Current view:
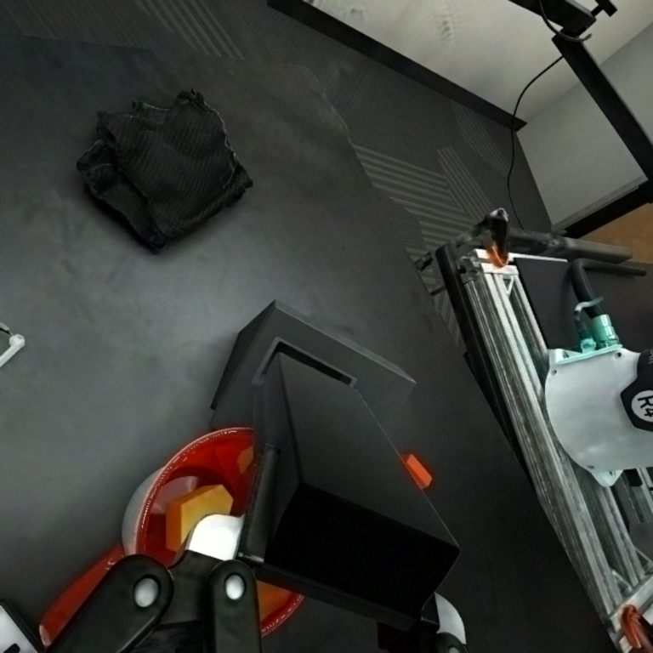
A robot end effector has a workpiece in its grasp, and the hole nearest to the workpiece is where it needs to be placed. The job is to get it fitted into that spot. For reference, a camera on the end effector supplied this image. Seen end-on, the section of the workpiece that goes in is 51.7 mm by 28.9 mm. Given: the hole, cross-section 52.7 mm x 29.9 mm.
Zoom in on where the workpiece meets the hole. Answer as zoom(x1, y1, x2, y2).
zoom(130, 230, 460, 560)
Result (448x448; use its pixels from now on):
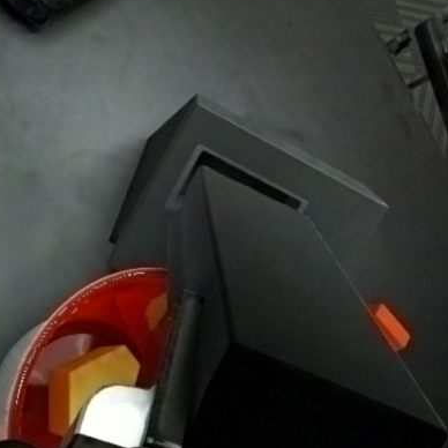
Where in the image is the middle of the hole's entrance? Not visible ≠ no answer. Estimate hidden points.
(237, 204)
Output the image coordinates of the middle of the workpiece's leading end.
(239, 219)
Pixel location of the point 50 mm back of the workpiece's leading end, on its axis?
(256, 274)
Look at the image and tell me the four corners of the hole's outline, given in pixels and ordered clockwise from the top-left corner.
(202, 149), (302, 202), (270, 256), (170, 206)
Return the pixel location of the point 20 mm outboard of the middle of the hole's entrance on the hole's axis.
(240, 218)
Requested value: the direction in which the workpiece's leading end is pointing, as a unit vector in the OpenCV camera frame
[-0.15, -0.20, 0.97]
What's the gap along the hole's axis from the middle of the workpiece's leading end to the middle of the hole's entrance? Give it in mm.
24.7 mm
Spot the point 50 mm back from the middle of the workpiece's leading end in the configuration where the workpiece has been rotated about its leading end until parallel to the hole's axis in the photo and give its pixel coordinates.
(250, 268)
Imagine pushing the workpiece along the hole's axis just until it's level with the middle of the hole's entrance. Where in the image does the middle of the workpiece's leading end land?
(236, 202)
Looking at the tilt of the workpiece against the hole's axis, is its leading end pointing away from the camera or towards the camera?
towards
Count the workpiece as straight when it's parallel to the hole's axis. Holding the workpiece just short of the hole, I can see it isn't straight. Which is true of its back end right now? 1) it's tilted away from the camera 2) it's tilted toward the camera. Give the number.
1
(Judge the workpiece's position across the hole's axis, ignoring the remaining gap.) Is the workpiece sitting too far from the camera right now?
No
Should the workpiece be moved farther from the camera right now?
Yes
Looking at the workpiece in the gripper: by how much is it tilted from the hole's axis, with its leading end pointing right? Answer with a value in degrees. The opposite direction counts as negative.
-2
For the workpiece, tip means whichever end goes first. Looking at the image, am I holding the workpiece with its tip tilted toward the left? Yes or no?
Yes
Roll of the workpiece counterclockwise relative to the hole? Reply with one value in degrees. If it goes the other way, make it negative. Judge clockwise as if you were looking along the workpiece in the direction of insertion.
1
